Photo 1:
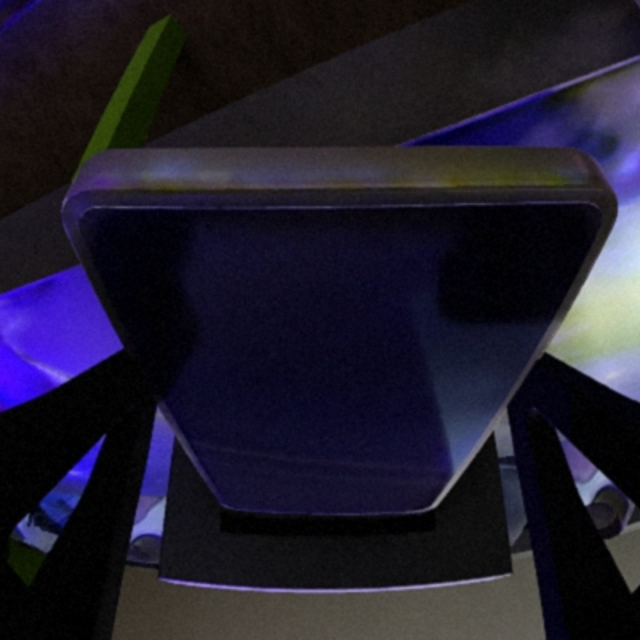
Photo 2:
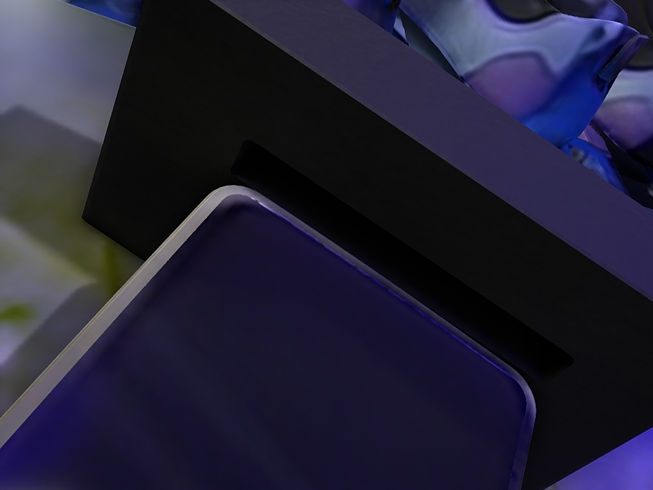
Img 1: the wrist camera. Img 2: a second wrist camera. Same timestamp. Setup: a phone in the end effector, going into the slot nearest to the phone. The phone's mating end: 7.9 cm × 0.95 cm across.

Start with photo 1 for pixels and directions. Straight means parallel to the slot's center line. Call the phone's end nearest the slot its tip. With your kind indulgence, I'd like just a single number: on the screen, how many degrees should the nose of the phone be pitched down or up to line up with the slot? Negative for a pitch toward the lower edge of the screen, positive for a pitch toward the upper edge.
+2.9°
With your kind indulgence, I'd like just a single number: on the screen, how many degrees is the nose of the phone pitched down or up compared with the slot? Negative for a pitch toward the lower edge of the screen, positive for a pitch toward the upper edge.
-2.9°
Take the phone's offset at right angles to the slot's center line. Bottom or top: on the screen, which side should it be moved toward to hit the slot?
bottom
